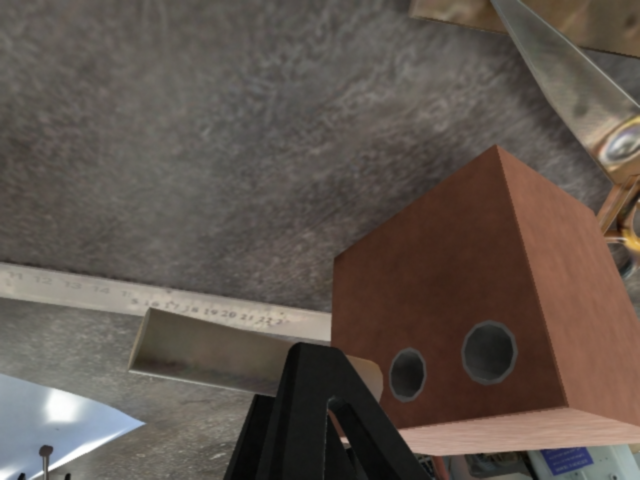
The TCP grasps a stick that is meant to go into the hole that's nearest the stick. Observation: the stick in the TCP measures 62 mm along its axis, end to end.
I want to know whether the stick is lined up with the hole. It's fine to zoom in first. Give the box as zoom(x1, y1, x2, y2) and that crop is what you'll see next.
zoom(250, 120, 610, 480)
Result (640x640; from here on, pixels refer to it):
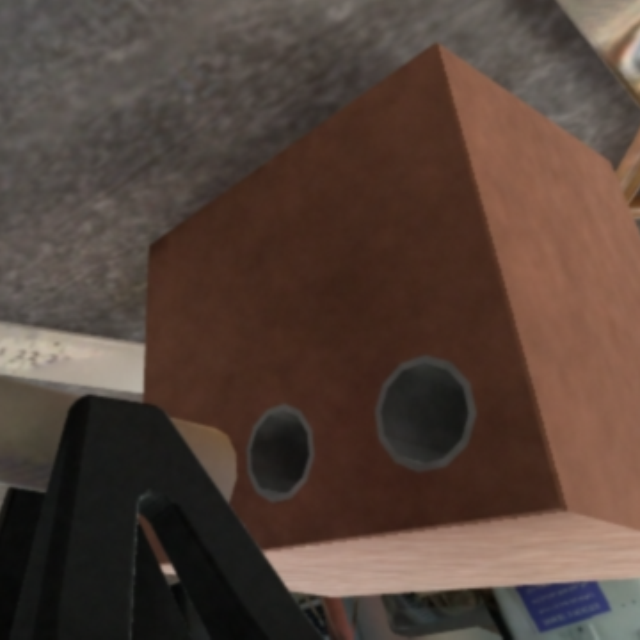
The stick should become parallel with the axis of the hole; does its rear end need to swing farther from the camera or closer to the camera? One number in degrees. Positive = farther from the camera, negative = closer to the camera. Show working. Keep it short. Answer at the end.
Leading end at (208,473)
30 mm back along its center line: (39,438)
If it were straight, that would be at (41,435)
The difference has a component of 1.1 px farther from the camera
At about 2.97 px/mm, that's 1.1 / 2.97 = 0.4 mm
Its rear end leans asin(0.4 / 30) = 1° that way, so its leading end points closer to the camera
Answer: -1
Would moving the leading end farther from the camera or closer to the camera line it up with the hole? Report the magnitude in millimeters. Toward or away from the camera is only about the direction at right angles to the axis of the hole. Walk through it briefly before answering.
Leading end at (208,473), hole at (278,452)
Gap along the axis ≈ 17.9 mm
Pushed straight in, it lands at (291,491)
Its miss has a component of 18.8 px closer to the camera
Scale that way ≈ 4.11 px/mm
Offset = 18.8 / 4.11 = 4.6 mm
Answer: Farther, 4.6 mm
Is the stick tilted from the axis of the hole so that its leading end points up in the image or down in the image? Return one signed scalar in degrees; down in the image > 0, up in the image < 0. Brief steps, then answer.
Leading end at (208,473)
30 mm back along its center line: (39,438)
If it were straight, that would be at (41,435)
The difference has a component of 3.7 px down in the image
At about 7.51 px/mm, that's 3.7 / 7.51 = 0.5 mm
Its rear end leans asin(0.5 / 30) = 1° that way, so its leading end points up in the image
Answer: -1
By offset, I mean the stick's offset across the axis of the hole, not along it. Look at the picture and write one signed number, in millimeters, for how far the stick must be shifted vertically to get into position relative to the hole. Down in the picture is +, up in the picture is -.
-5.9 mm
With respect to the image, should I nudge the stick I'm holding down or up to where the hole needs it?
up
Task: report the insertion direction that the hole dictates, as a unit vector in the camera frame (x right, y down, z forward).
[0.84, 0.34, 0.43]
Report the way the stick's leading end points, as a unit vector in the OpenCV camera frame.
[0.85, 0.32, 0.43]
